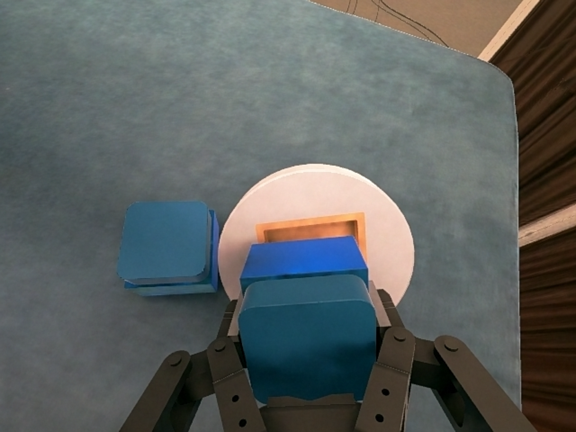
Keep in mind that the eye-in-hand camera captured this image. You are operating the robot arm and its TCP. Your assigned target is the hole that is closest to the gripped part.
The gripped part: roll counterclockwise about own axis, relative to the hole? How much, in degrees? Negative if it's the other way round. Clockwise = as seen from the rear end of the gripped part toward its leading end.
-1.4
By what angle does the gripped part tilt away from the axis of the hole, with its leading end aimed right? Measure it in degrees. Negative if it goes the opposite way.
-0.2
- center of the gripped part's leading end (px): x=306, y=283
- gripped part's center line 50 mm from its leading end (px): x=309, y=344
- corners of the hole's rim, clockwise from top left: x=263, y=230, x=357, y=219, x=362, y=300, x=276, y=307
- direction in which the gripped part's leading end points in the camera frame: [0.03, -0.35, 0.94]
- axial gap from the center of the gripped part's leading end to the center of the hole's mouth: 20.6 mm
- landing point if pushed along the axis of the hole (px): x=305, y=267
